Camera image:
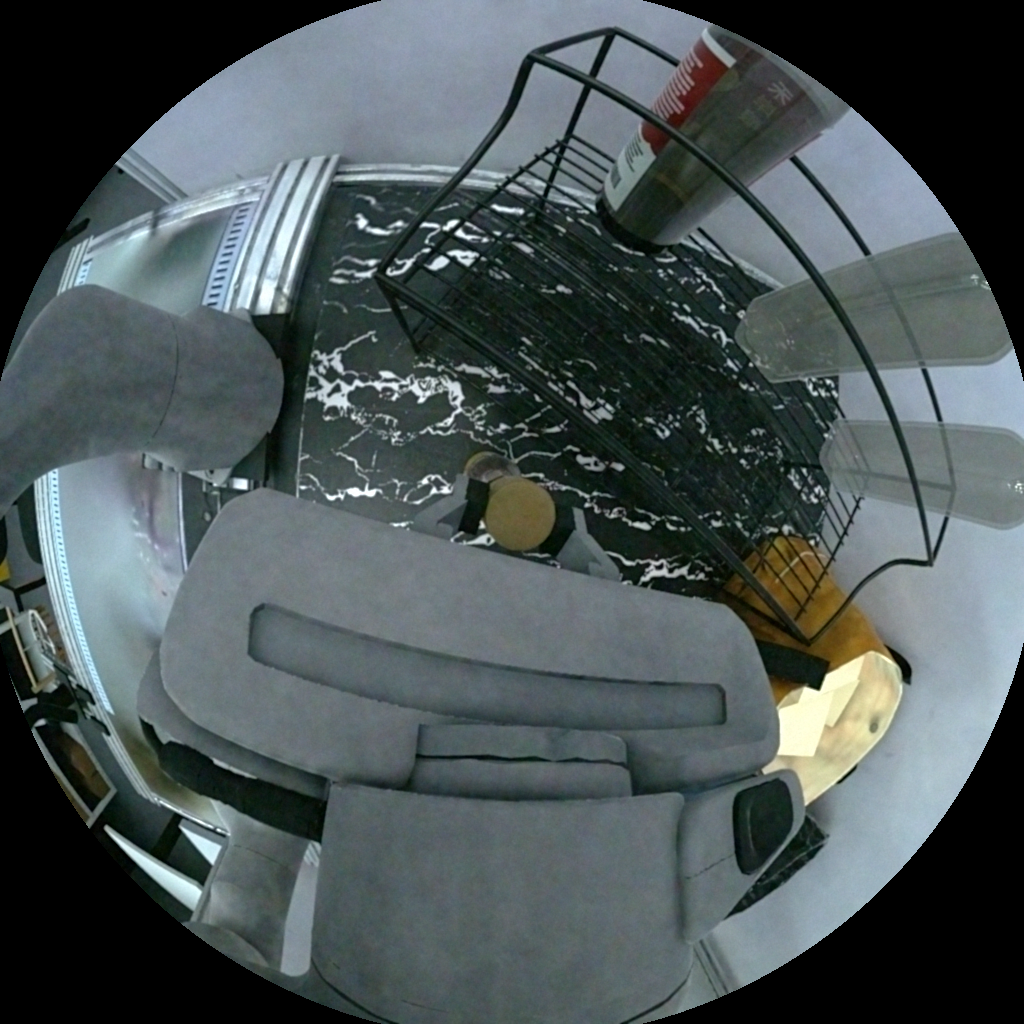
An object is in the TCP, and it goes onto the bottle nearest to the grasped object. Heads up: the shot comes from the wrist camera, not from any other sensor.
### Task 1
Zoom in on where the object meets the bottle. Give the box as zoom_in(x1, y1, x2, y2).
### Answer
zoom_in(440, 450, 550, 560)
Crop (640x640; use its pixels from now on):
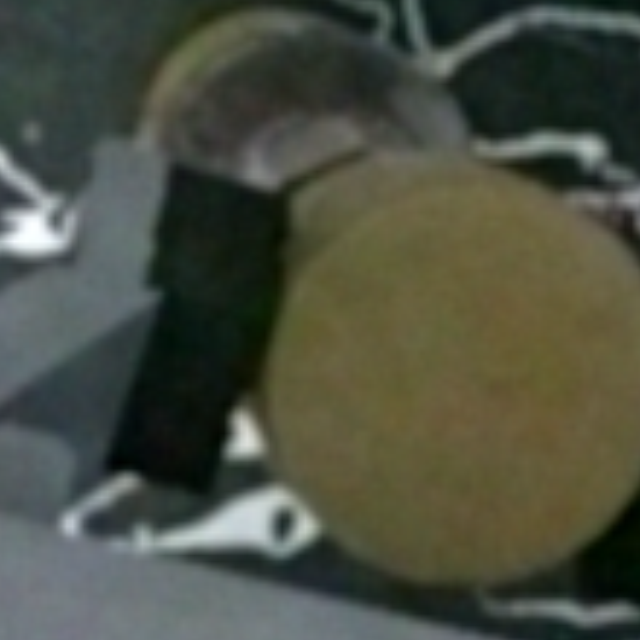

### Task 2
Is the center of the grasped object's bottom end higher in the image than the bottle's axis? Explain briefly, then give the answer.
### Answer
Leading end at (409, 333), bottle at (357, 261)
Gap along the axis ≈ 26.4 mm
Pushed straight on, it lands at (376, 285)
Its miss has a component of 24.2 px toward the bottom of the picture
Scale that way ≈ 10.67 px/mm
Offset = 24.2 / 10.67 = 2.3 mm
Answer: No

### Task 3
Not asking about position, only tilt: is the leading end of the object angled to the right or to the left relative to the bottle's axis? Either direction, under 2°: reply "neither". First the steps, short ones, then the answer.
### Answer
Leading end at (409, 333)
20 mm back along its center line: (456, 372)
If it were straight, that would be at (441, 380)
The difference has a component of 15.0 px to the right
At about 13.86 px/mm, that's 15.0 / 13.86 = 1.1 mm
Its back end leans asin(1.1 / 20) = 3° that way, so its leading end points to the left
Answer: Left

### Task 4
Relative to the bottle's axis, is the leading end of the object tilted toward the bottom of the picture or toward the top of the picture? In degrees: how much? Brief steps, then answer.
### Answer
Leading end at (409, 333)
20 mm back along its center line: (456, 372)
If it were straight, that would be at (441, 380)
The difference has a component of 7.8 px toward the top of the picture
At about 13.73 px/mm, that's 7.8 / 13.73 = 0.6 mm
Its back end leans asin(0.6 / 20) = 2° that way, so its leading end points toward the bottom of the picture
Answer: Down, 2°

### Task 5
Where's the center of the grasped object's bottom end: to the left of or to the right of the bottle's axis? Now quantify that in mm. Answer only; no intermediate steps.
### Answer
Right, 1.7 mm

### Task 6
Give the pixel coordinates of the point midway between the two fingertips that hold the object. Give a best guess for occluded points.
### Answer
(441, 297)

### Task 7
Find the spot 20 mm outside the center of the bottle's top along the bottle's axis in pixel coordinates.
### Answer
(380, 294)

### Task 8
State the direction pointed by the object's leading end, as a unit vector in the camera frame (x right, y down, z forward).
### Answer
[-0.17, -0.15, 0.97]

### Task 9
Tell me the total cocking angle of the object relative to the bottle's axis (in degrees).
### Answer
4°
